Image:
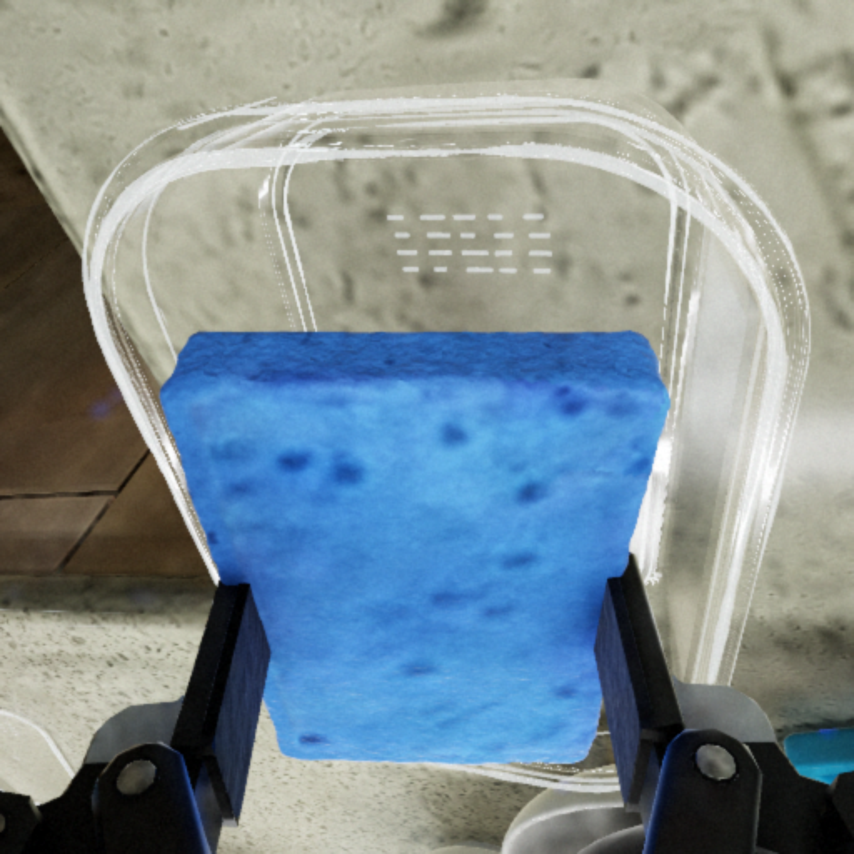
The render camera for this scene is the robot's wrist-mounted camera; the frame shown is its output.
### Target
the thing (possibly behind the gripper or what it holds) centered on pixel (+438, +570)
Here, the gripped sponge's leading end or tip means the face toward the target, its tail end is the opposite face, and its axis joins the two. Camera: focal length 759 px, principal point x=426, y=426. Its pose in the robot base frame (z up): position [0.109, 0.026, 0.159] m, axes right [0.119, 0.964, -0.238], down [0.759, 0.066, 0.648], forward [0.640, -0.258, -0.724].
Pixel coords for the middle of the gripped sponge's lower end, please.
x=428, y=563

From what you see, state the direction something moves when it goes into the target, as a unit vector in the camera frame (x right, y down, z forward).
[0.24, -0.65, 0.72]

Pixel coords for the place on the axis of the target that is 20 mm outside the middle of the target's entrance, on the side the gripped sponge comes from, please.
x=416, y=648

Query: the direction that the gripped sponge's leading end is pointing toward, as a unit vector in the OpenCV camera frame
[0.03, -0.66, 0.75]

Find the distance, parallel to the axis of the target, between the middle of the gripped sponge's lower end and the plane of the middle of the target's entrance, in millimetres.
9.8 mm

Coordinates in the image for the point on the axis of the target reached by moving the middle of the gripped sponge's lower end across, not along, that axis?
x=428, y=607

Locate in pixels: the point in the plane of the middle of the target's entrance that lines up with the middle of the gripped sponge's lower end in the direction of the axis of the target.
x=439, y=526

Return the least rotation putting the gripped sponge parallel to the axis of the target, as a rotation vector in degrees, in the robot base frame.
[12, -1, 0]

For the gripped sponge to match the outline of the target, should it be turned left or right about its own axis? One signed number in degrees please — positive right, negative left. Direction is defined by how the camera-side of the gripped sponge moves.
-5

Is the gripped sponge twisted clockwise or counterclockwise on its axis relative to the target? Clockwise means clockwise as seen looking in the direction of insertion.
Clockwise

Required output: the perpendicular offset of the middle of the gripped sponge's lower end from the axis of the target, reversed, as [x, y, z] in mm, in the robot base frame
[14.8, -1.8, 0.0]

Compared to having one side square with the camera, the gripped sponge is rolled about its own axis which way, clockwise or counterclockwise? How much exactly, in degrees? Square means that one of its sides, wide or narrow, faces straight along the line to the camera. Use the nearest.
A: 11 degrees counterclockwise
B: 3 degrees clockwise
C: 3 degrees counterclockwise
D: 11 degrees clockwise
C

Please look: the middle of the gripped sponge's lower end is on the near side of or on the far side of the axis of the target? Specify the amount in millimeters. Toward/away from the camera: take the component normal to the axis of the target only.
14.7 mm to the near side

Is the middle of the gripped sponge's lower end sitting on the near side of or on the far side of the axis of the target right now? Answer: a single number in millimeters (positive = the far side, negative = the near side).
-14.7

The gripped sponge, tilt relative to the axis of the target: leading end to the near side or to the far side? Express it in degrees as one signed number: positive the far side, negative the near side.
2

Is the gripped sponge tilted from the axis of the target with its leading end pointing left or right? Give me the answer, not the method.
Left

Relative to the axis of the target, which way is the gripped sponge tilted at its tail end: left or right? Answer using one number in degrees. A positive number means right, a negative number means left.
12

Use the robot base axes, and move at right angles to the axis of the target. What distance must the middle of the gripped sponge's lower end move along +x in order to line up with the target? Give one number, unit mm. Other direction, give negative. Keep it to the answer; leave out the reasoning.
14.8
